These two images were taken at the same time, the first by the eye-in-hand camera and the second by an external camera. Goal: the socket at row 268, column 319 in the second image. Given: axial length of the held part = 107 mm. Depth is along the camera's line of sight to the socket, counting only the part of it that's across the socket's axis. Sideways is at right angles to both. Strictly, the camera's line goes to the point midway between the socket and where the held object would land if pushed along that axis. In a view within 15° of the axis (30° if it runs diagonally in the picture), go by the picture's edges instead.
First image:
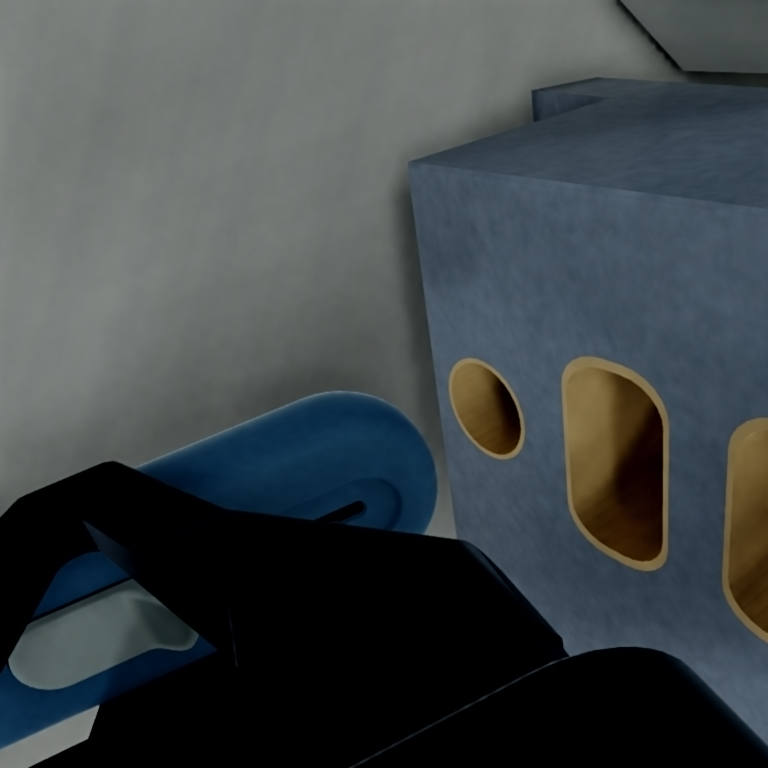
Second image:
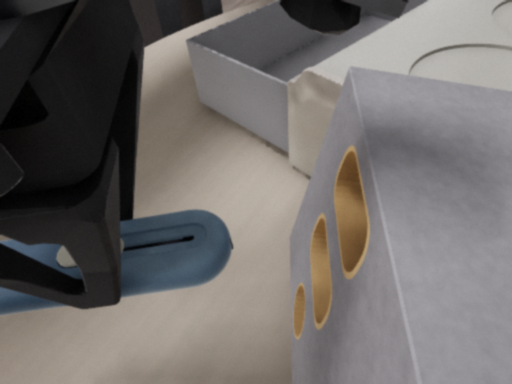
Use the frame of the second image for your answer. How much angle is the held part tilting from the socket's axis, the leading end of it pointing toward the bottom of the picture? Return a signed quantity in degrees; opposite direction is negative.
-15

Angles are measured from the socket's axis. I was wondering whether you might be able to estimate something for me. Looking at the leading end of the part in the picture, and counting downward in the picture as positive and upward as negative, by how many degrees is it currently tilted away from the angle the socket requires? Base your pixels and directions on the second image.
-15°

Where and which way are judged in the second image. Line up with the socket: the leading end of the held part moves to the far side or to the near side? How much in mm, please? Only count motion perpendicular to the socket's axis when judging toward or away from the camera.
16 mm to the near side

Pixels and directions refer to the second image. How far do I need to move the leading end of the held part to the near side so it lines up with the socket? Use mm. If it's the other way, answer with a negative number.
16

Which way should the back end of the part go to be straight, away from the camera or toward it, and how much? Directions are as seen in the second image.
Toward the camera, 11 degrees.
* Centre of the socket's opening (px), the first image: [613, 466]
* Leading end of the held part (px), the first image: [429, 452]
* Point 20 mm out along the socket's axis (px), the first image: [529, 520]
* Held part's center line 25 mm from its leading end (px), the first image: [275, 518]
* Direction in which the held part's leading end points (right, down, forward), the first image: [0.91, -0.37, 0.18]
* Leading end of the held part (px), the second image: [231, 240]
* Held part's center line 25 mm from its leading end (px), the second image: [165, 251]
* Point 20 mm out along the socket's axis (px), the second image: [261, 261]
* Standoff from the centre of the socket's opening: 30 mm
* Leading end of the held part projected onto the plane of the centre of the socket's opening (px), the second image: [310, 250]
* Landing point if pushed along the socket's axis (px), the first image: [566, 378]
